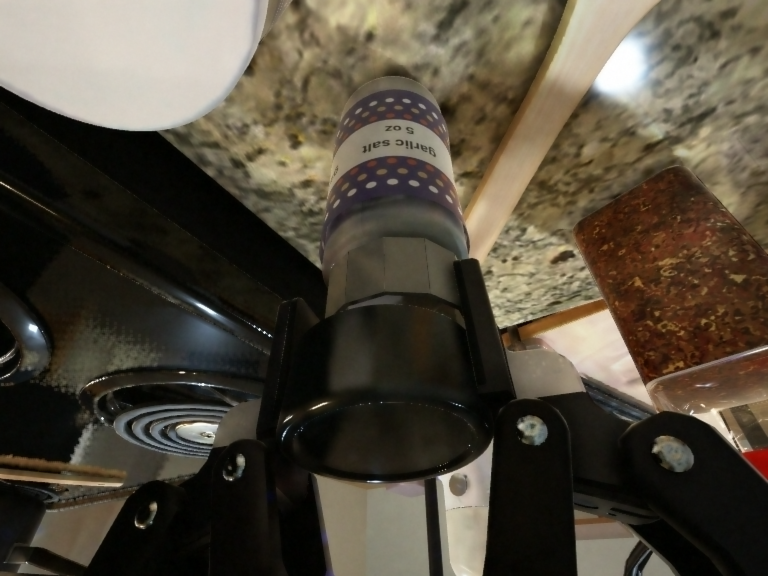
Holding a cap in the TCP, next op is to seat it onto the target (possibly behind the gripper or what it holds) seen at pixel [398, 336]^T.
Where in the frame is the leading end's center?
(386, 362)
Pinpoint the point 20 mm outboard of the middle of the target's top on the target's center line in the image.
(401, 412)
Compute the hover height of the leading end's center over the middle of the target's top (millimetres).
8
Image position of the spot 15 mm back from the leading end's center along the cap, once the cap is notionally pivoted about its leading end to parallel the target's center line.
(387, 423)
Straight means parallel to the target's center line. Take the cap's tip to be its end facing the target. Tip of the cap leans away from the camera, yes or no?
Yes
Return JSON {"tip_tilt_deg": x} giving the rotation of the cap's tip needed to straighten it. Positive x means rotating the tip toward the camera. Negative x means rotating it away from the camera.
{"tip_tilt_deg": 7}
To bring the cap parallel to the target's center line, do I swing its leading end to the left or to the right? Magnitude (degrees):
1° left
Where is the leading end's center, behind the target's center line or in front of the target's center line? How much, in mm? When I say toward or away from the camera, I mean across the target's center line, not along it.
1 mm in front
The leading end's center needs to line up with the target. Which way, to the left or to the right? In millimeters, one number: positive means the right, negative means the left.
3
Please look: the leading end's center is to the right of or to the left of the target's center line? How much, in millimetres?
3 mm left
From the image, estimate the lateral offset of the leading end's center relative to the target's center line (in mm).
3
